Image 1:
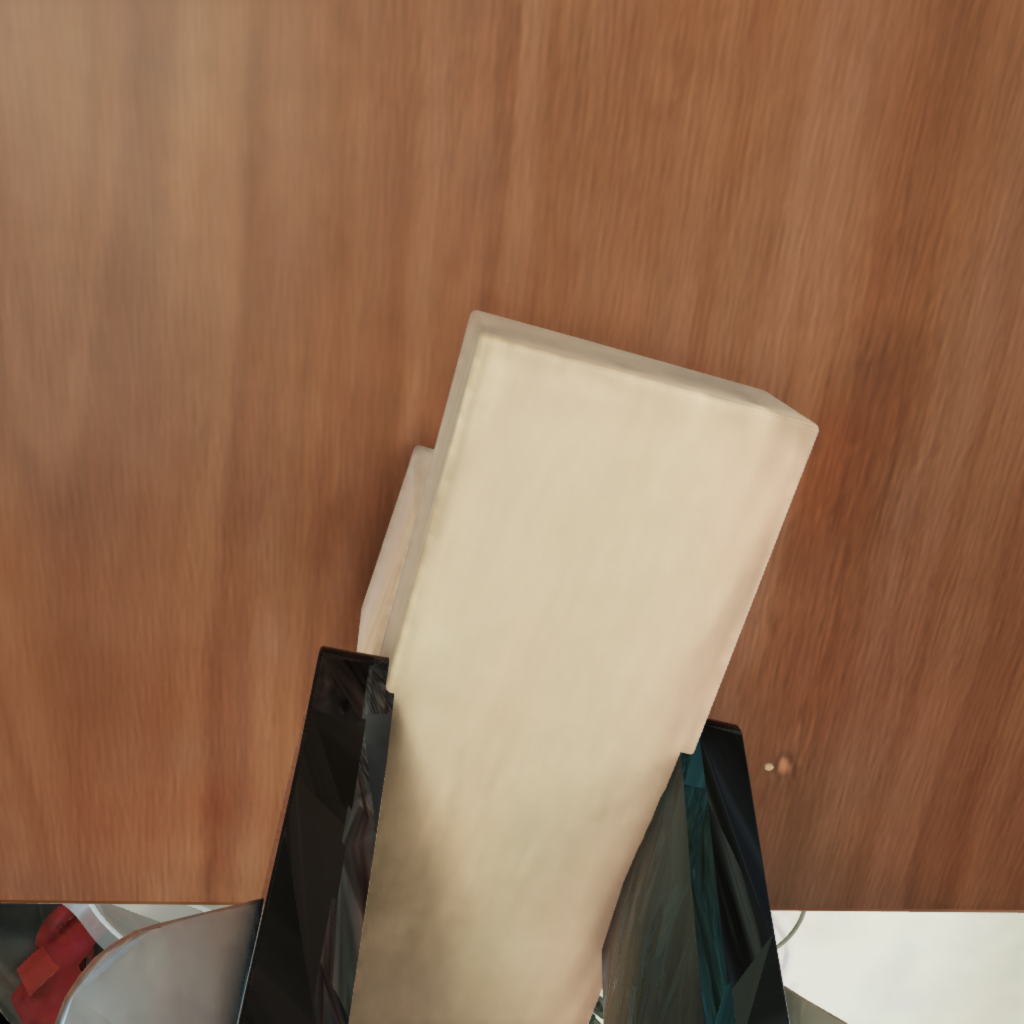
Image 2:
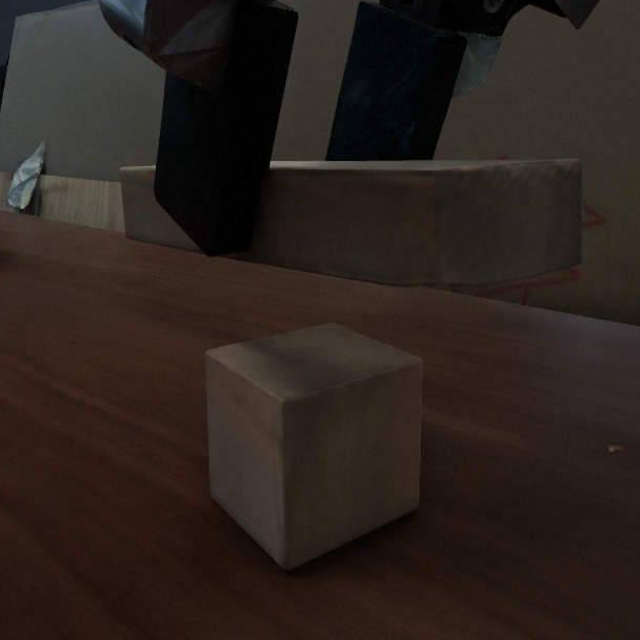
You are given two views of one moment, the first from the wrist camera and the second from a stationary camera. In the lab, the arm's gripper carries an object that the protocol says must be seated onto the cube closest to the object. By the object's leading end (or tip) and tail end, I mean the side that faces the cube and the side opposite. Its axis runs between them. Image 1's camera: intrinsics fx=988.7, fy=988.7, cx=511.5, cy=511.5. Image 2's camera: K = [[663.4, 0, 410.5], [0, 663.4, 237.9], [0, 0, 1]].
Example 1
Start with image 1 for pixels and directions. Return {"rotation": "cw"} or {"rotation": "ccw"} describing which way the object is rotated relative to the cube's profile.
{"rotation": "ccw"}

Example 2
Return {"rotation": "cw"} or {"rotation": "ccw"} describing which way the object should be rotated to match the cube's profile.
{"rotation": "cw"}

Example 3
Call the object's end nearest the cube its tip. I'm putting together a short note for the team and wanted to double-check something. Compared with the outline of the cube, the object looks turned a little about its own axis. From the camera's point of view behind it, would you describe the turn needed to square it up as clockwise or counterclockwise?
Clockwise

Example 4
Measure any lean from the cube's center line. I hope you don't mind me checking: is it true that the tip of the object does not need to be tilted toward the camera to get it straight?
No

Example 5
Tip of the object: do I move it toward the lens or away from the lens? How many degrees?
Toward the lens, 3°

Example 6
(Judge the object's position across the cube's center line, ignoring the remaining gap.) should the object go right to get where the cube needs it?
yes

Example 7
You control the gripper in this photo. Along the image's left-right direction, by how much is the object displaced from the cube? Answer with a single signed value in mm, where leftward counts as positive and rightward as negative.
+0.6 mm

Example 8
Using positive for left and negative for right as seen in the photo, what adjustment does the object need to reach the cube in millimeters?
-0.6 mm
